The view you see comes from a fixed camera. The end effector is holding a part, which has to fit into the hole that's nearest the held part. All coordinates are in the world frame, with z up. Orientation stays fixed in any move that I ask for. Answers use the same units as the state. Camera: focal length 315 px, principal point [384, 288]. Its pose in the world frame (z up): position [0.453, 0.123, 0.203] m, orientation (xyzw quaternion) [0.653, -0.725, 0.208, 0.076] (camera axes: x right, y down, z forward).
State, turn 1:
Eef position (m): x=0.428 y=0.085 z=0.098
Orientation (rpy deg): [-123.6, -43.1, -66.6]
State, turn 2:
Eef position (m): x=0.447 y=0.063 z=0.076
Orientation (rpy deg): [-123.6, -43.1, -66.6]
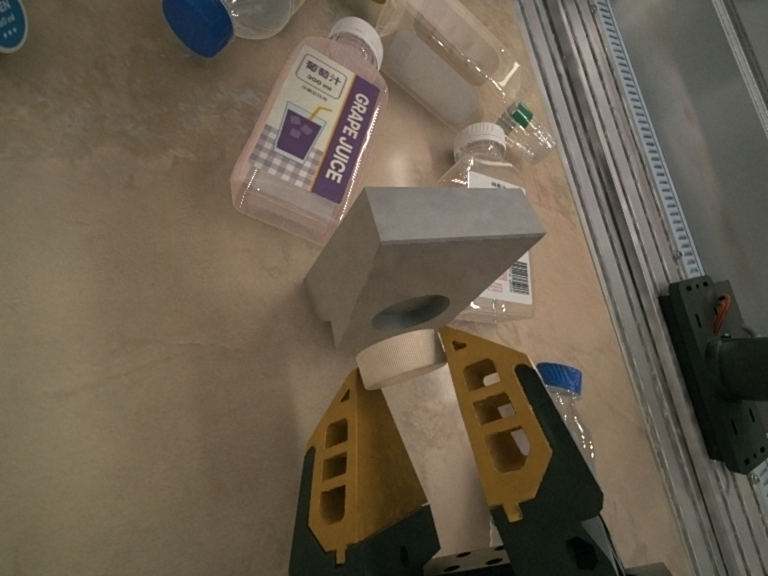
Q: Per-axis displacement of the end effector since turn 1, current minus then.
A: x=0.019 y=-0.022 z=-0.022

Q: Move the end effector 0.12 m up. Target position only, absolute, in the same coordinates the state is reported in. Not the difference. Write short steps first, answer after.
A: Now at x=0.447 y=0.063 z=0.076
Move by x=0.000 y=0.000 z=0.120
x: 0.447 + 0.000 = 0.447
y: 0.063 + 0.000 = 0.063
z: 0.076 + 0.120 = 0.196
Answer: x=0.447 y=0.063 z=0.196
